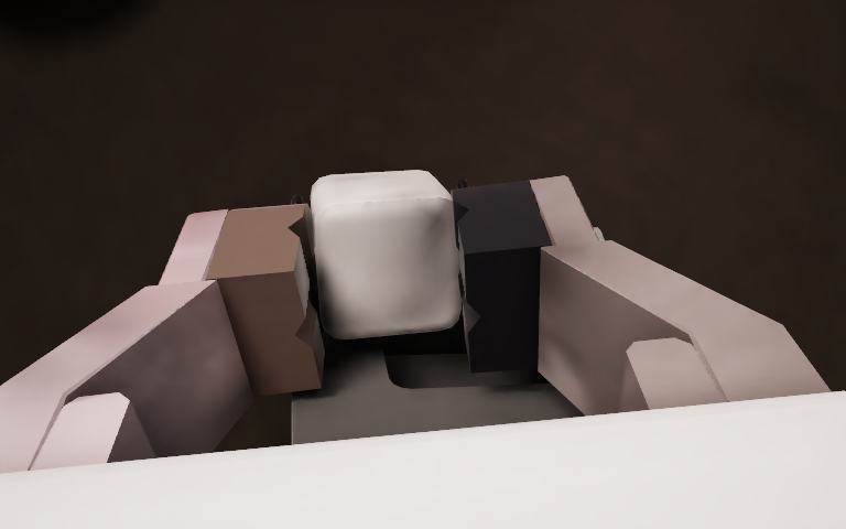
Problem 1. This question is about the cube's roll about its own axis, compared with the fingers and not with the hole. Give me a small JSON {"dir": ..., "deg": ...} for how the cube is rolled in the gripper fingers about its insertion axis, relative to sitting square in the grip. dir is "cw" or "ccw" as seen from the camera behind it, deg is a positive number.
{"dir": "ccw", "deg": 8}
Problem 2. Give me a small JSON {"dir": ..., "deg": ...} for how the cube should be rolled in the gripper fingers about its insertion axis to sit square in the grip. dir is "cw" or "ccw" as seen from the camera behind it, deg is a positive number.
{"dir": "cw", "deg": 8}
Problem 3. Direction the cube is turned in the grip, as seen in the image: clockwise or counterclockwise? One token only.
counterclockwise
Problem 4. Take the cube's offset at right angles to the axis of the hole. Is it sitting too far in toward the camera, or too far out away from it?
Too far in toward the camera
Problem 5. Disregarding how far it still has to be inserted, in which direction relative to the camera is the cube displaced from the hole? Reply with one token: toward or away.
toward
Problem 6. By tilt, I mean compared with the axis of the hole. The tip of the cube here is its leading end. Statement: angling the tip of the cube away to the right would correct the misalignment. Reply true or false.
false
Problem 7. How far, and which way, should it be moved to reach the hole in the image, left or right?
11.1 mm right
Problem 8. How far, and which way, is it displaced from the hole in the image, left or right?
11.1 mm left
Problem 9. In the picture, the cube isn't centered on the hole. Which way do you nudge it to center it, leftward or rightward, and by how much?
Rightward, 11.1 mm
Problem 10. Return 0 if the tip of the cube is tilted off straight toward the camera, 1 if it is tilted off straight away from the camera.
0
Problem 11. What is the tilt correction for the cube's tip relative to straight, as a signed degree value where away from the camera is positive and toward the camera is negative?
+6°
